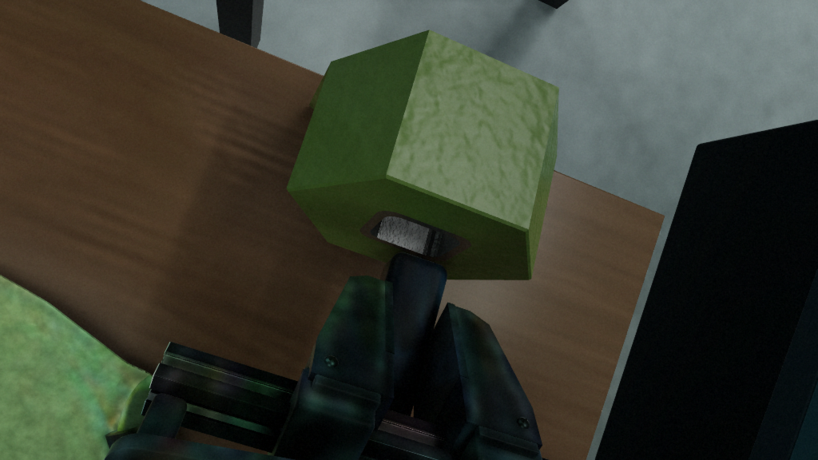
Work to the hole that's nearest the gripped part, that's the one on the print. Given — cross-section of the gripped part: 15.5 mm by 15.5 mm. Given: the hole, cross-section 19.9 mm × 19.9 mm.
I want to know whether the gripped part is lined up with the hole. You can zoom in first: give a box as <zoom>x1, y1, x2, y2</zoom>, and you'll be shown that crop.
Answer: <zoom>300, 160, 520, 380</zoom>
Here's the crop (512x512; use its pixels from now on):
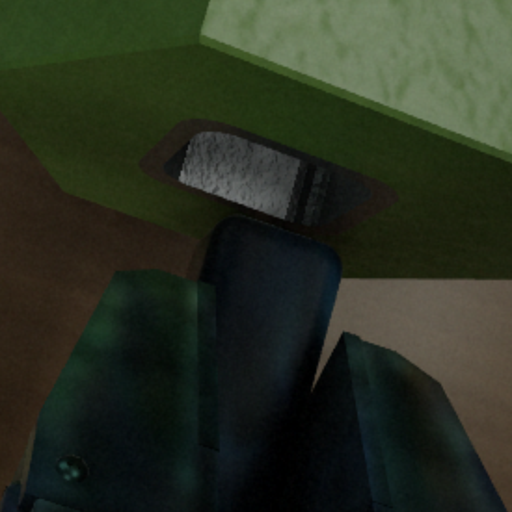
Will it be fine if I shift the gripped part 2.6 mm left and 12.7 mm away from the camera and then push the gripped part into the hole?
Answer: Not yet. That move goes the wrong way. Turn the gripped part 4° clockwise, as seen from its tail end. Shift the gripped part 2.6 mm left and 12.7 mm toward the camera. Then guide it straight in.
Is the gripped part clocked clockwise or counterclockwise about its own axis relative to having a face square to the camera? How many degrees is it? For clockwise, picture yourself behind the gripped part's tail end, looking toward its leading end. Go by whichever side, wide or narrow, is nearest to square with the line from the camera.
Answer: Clockwise, 11°
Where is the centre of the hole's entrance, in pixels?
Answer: (264, 181)
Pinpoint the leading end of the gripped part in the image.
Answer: (272, 239)
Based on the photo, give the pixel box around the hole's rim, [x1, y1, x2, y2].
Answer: [154, 124, 383, 230]
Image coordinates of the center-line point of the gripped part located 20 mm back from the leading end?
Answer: (225, 405)
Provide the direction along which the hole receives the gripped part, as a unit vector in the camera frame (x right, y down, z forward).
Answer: [0.25, -0.91, 0.33]
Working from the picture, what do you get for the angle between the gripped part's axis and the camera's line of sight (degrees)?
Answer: 73°
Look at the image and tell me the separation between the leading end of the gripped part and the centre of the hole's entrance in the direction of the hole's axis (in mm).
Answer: 2.2 mm
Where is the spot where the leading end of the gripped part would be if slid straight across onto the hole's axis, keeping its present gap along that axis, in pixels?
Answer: (259, 200)
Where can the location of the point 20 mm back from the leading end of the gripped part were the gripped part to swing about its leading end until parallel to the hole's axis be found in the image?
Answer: (227, 406)
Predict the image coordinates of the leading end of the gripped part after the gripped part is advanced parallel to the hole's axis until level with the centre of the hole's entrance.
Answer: (277, 221)
